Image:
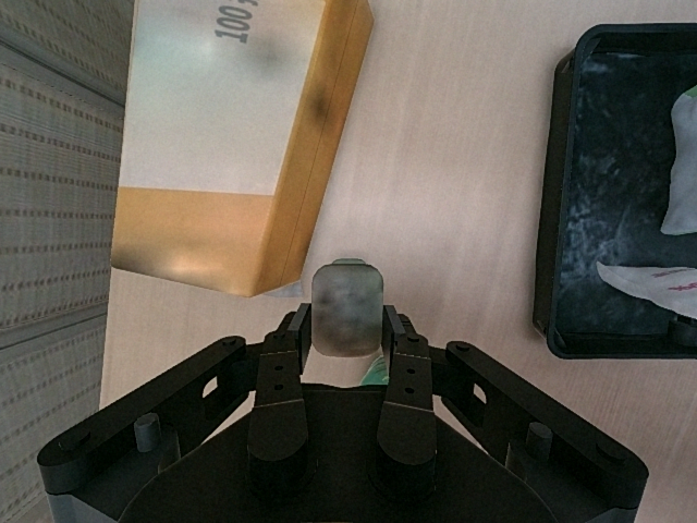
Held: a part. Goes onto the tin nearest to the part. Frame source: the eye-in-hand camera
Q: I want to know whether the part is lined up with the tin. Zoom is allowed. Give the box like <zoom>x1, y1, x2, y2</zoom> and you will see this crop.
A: <zoom>250, 210, 440, 400</zoom>
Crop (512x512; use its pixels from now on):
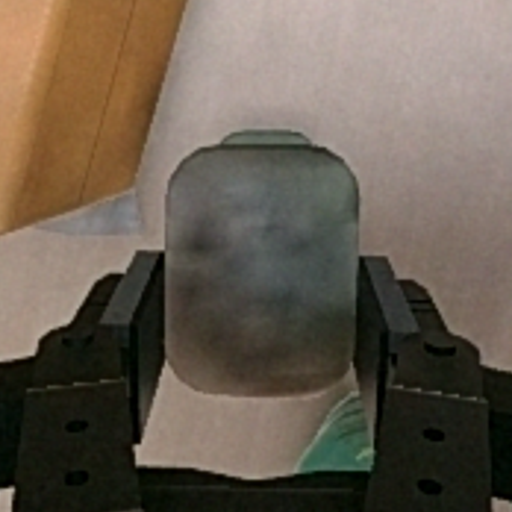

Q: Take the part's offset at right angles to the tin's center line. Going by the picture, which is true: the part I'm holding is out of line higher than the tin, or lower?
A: higher

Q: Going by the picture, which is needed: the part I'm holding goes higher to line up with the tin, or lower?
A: lower
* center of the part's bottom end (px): (260, 269)
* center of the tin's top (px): (264, 203)
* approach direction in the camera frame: [0.03, -0.13, 0.99]
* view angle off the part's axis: 17.8°
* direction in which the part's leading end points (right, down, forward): [0.01, -0.13, 0.99]
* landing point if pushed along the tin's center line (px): (270, 169)
